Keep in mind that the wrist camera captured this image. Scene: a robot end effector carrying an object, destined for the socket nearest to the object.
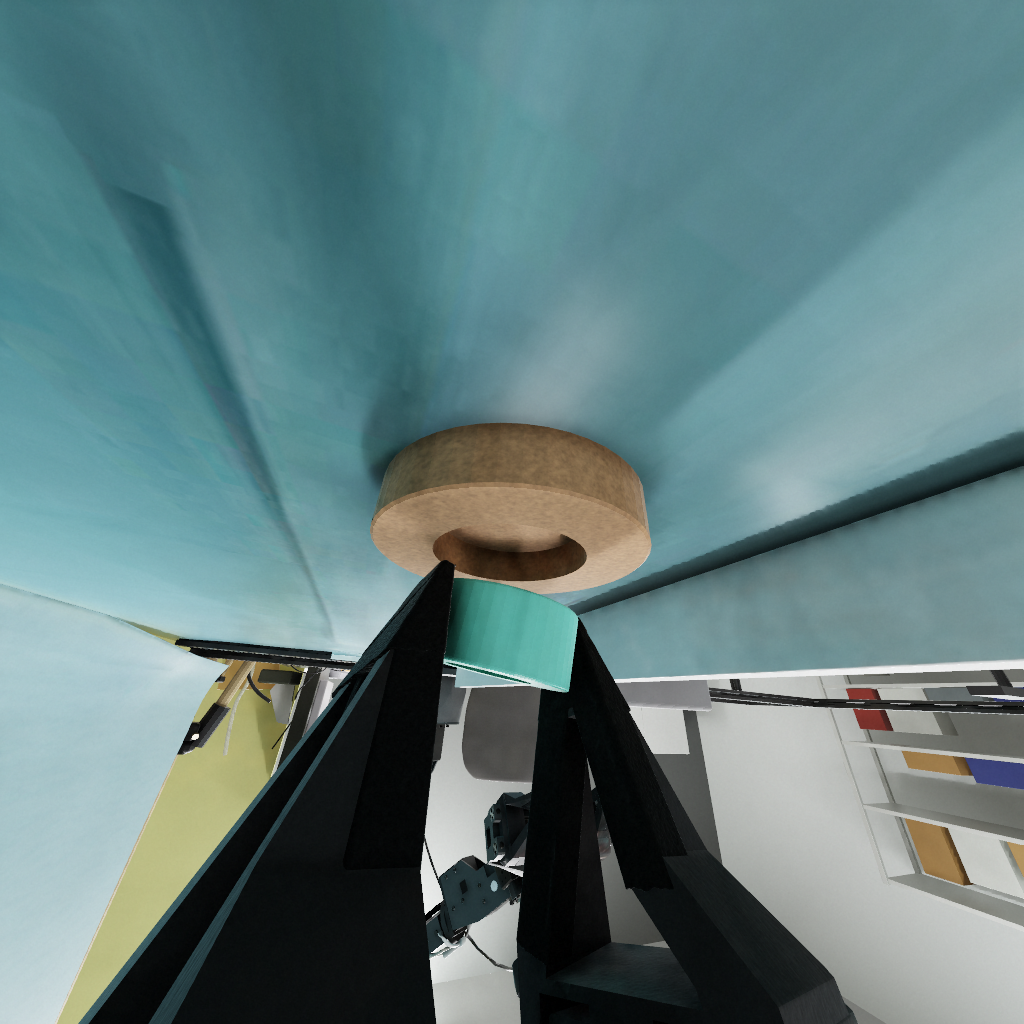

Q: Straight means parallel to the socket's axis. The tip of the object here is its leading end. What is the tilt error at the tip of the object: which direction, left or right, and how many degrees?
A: Right, 10°
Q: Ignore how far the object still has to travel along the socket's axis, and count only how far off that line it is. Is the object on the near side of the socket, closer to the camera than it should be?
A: No
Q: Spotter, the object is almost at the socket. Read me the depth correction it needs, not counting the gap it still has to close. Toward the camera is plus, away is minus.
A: +2.6 mm
